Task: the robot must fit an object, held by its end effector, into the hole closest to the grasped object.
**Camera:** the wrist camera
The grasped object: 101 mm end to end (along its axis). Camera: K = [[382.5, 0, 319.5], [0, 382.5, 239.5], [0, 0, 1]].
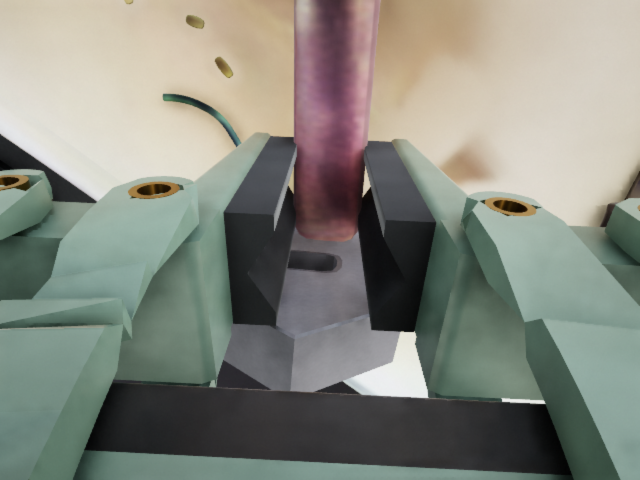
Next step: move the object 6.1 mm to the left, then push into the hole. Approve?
Not yet. Tilt the object's rear end 4.0 deg to the right, pivoting on its leading end. Then make that move, and push it straight in.
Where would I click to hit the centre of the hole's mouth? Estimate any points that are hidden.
(304,260)
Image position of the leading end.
(328,238)
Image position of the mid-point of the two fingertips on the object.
(328,179)
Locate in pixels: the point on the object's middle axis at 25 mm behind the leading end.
(331,151)
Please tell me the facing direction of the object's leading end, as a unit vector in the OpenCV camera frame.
[-0.03, 0.88, 0.47]
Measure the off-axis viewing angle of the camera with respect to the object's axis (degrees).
62.5
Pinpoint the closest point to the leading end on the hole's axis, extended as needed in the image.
(306,236)
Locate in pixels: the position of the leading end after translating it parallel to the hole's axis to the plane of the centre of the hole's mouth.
(325,261)
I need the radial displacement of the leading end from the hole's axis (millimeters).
6.1
